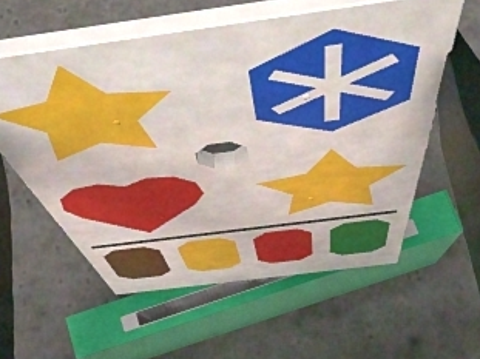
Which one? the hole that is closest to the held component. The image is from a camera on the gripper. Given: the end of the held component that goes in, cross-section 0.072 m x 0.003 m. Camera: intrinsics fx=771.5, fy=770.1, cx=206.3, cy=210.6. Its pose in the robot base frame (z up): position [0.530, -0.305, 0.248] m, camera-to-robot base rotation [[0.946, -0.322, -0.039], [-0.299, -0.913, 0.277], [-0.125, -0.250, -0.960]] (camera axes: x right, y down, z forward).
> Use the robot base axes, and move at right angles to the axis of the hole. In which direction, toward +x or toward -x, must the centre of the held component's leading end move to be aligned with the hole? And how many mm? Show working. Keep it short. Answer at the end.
Move to the right ≈ 3.3 mm, along [0.95, -0.30, 0.00]
Move toward the bottom of the picture ≈ -0.7 mm, along [-0.30, -0.95, 0.00]
x: 3.3 × 0.95 + -0.7 × -0.3 = 3.3 mm
Final answer: +x, 3.3 mm
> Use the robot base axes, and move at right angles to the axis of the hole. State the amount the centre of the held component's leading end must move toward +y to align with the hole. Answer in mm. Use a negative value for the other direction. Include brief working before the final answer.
Move to the right ≈ 3.3 mm, along [0.95, -0.30, 0.00]
Move toward the bottom of the picture ≈ -0.7 mm, along [-0.30, -0.95, 0.00]
y: 3.3 × -0.3 + -0.7 × -0.95 = -0.3 mm
Final answer: -0.3
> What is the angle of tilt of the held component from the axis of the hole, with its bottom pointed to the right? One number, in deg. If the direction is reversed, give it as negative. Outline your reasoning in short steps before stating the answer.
Bottom at [253, 273]
50 mm back along its center line: [232, 191]
If it were straight, that would be at [236, 229]
The difference has a component of 3.7 px to the left
At about 5.13 px/mm, that's 3.7 / 5.13 = 0.7 mm
Its back end leans asin(0.7 / 50) = 1° that way, so its bottom points to the right
Final answer: 1
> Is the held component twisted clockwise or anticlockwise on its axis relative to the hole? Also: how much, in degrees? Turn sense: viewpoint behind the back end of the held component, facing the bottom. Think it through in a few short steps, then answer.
Across its bottom, its midline runs from [116, 289] to [395, 257]
Matched to the hole, that would run from [120, 317] to [387, 230]
So it's rolled about 12° clockwise
Final answer: Clockwise, 12 deg
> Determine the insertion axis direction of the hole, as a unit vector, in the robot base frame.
[0.00, 0.00, -1.00]
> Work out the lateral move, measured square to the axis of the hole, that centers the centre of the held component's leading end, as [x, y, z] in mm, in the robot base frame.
[3.3, -0.4, 0.0]
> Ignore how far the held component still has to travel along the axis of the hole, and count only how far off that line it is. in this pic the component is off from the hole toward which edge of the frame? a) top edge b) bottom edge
b
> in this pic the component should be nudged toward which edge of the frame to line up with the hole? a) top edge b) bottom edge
a
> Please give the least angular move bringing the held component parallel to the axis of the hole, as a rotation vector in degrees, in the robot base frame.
[9, -2, 0]
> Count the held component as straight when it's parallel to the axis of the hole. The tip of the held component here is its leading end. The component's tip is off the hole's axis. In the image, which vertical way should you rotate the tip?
Up
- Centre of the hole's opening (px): [267, 275]
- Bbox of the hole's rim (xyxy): [135, 224, 402, 326]
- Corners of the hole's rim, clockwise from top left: [135, 312], [397, 224], [402, 238], [139, 326]
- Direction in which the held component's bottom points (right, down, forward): [0.14, 0.40, 0.91]
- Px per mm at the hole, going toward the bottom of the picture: 3.8
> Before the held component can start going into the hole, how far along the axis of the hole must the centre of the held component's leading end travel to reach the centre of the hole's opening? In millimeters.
Unclear from nearly end-on: about 0 to 21 mm. A side view would help.
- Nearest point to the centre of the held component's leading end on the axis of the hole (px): [266, 271]
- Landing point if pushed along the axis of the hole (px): [255, 278]
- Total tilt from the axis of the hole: 9 deg
